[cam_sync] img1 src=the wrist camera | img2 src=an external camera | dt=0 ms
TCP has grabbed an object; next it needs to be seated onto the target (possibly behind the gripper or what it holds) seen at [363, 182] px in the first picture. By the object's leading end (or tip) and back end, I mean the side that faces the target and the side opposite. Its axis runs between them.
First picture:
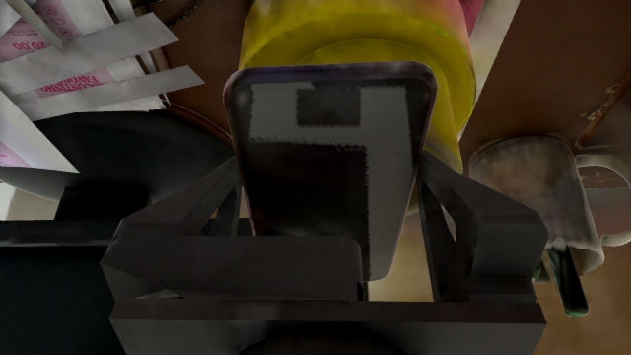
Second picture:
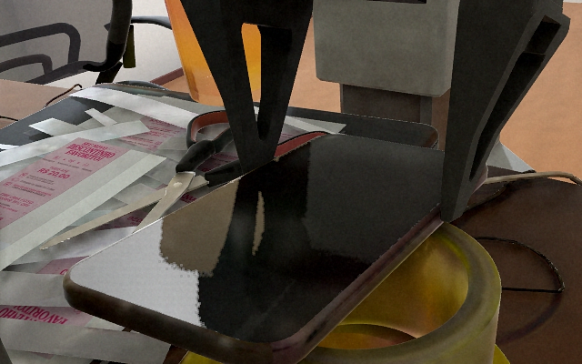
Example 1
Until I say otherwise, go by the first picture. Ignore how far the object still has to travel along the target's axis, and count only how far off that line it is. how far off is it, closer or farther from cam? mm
closer, 6.0 mm
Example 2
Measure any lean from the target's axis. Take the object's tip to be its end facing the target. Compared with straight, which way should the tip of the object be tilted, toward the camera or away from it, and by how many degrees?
Toward the camera, 7°
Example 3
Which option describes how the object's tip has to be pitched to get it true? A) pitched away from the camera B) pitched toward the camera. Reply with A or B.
B
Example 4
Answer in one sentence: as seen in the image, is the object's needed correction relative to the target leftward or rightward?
Its needed correction is rightward.
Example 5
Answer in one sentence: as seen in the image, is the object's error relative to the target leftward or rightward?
Its error is leftward.
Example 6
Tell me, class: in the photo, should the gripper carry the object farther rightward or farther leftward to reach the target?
It should carry it farther rightward.
